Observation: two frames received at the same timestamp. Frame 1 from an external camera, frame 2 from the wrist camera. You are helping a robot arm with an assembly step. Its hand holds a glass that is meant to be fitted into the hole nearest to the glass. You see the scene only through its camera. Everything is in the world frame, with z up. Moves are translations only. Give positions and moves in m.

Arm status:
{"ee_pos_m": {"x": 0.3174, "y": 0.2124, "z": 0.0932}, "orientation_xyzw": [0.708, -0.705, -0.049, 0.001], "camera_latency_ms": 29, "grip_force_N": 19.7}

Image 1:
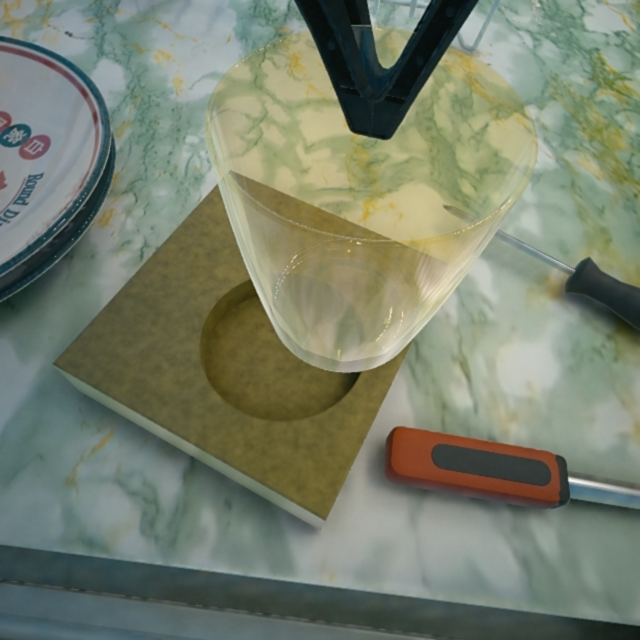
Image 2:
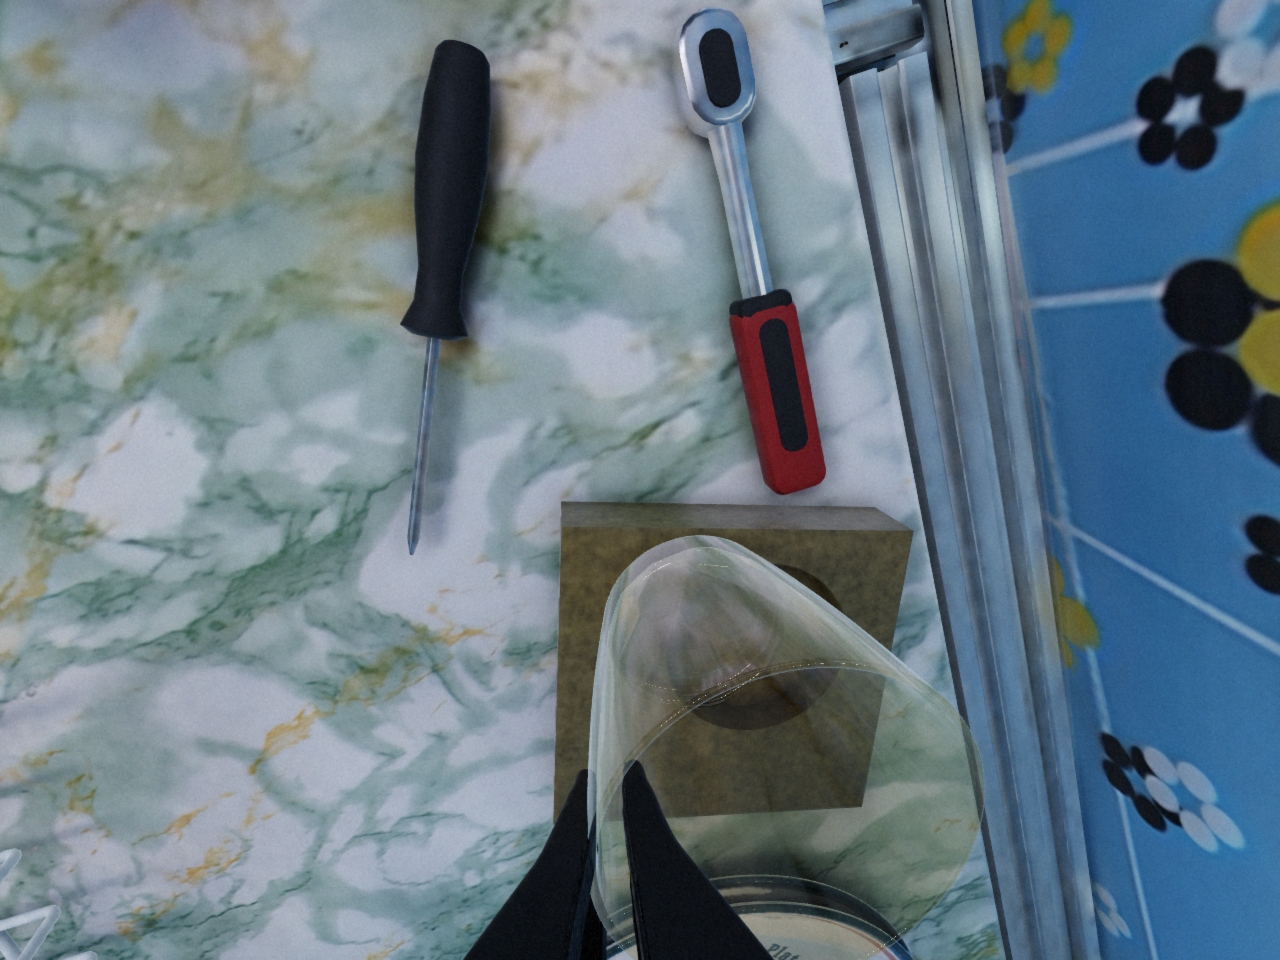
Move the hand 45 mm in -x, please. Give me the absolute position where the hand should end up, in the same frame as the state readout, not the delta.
{"x": 0.2724, "y": 0.2124, "z": 0.0932}

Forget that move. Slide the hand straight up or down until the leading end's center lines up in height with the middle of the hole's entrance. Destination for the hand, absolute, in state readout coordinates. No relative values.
{"x": 0.3174, "y": 0.2124, "z": 0.0925}

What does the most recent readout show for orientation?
[0.708, -0.705, -0.049, 0.001]
